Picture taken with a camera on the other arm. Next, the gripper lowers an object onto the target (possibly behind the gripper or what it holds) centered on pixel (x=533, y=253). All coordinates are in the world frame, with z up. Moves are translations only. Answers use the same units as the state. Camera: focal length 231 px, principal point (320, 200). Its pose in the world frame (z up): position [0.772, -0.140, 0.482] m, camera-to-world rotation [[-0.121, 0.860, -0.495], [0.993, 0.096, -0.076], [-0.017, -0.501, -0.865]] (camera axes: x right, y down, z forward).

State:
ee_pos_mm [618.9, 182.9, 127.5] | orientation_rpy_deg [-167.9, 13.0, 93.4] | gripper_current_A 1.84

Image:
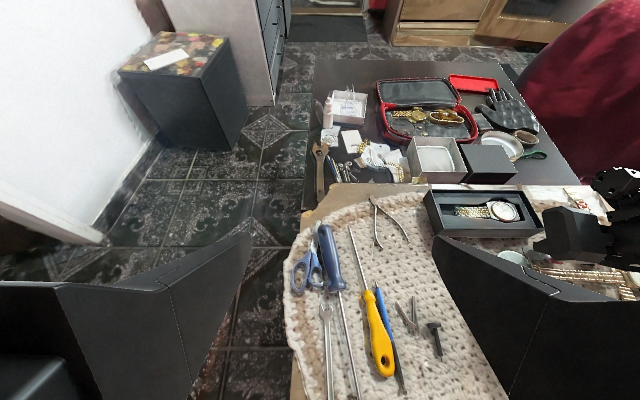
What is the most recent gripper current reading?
1.84 A
